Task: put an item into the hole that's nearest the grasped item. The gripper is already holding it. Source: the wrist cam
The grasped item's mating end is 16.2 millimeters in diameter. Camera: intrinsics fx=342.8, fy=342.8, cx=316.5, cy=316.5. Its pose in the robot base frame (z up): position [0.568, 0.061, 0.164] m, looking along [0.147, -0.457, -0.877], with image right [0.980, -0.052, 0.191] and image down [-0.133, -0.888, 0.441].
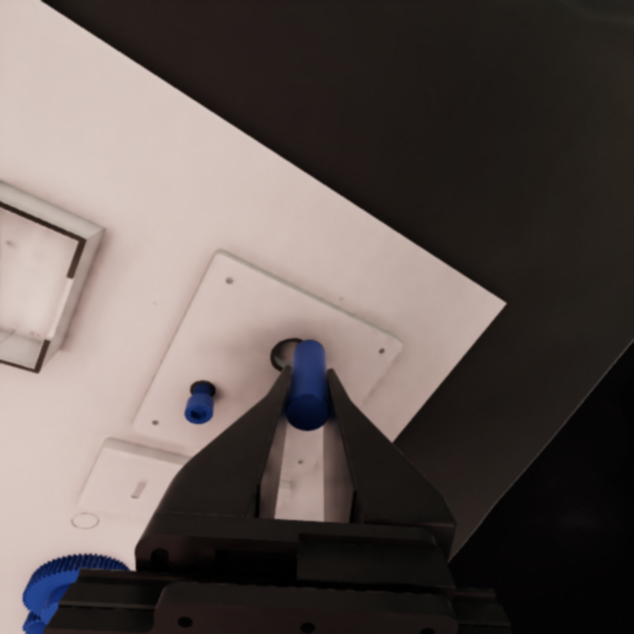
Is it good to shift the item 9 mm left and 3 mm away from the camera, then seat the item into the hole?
No. Swing the item's back end 9 degrees right and 9 degrees away from the camera, pivoting on its leading end. Then make that move, and guide it straight in.
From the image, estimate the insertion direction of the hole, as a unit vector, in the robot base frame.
[0.00, 0.00, -1.00]
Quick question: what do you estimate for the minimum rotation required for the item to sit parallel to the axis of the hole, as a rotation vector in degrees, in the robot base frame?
[7, 10, 0]
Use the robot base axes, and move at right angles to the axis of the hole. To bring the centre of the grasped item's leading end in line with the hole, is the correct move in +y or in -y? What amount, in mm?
-y, 4 mm
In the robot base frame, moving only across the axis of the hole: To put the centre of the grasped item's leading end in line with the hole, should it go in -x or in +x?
-x
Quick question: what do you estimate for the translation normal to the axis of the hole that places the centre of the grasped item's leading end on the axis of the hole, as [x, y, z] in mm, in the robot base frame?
[-8.9, -4.4, 0.0]
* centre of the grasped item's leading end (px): x=309, y=353
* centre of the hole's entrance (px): x=291, y=356
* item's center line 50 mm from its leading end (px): x=307, y=414
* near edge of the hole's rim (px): x=287, y=342
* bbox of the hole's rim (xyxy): [274, 342, 307, 369]
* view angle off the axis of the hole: 34 degrees
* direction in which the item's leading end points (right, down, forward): [-0.01, -0.34, 0.94]
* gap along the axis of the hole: 7 mm
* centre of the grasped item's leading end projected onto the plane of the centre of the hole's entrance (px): x=307, y=346
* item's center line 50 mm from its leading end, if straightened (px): x=332, y=424
